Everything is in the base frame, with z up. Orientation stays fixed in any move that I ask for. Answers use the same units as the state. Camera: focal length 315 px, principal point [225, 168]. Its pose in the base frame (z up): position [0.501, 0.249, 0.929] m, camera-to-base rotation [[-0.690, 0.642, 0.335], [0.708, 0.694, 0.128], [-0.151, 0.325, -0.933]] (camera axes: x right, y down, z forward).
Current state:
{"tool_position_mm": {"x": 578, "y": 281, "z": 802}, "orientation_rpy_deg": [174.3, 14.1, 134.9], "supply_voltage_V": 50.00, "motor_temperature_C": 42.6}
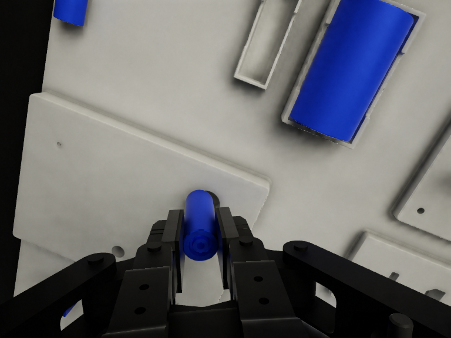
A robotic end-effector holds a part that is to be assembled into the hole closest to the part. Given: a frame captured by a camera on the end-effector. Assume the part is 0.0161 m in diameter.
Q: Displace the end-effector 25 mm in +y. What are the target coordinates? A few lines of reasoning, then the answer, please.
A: Now at {"x": 578, "y": 281, "z": 802}
Move by {"x": 0, "y": 25, "z": 0}
x: 578 + 0 = 578
y: 281 + 25 = 306
z: 802 + 0 = 802
Answer: {"x": 578, "y": 306, "z": 802}

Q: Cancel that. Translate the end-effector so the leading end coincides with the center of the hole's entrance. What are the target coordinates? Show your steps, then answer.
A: Now at {"x": 578, "y": 281, "z": 802}
Move by {"x": -1, "y": 4, "z": -3}
x: 578 - 1 = 577
y: 281 + 4 = 285
z: 802 - 3 = 799
Answer: {"x": 577, "y": 285, "z": 799}
